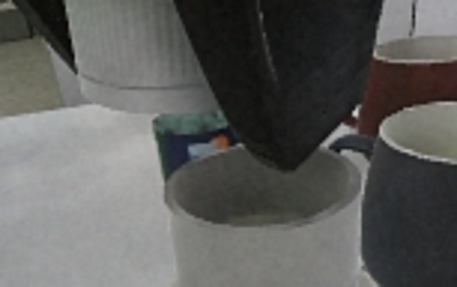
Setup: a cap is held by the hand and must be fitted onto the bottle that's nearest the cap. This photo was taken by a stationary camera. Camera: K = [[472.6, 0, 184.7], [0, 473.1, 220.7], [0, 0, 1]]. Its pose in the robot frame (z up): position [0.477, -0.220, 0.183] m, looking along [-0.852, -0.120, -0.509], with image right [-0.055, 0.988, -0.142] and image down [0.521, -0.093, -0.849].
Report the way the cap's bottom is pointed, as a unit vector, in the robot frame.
[-0.04, -0.06, -1.00]
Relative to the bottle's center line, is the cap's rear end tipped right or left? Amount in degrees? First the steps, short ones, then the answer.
Bottom at (191, 73)
10 mm back along its center line: (187, 12)
If it were straight, that would be at (183, 12)
The difference has a component of 3.8 px right
At about 6.09 px/mm, that's 3.8 / 6.09 = 0.6 mm
Its rear end leans asin(0.6 / 10) = 3° that way, so its bottom points left
Answer: 3° right
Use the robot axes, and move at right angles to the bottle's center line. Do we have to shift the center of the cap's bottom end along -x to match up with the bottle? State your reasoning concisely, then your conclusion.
Move right ≈ 9.6 mm, along [-0.02, 1.00, 0.00]
Move to the far side ≈ -11.2 mm, along [-1.00, -0.02, 0.00]
x: 9.6 × -0.02 + -11.2 × -1.0 = 11.0 mm
Answer: No
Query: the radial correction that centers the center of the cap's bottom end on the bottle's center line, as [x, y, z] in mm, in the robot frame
[11.0, 9.8, 0.0]
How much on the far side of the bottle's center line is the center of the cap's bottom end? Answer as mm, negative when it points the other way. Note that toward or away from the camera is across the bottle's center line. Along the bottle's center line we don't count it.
11.2
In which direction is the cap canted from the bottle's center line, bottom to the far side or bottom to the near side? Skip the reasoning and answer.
Far side
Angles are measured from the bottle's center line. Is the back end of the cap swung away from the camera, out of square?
No
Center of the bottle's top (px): (258, 179)
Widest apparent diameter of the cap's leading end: 225 px
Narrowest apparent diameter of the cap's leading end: 67 px
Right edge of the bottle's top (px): (359, 168)
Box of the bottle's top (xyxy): [162, 141, 362, 233]
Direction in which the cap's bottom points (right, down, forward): [0.08, 0.83, 0.55]
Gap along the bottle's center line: 16.5 mm
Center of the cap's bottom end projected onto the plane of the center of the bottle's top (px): (203, 159)
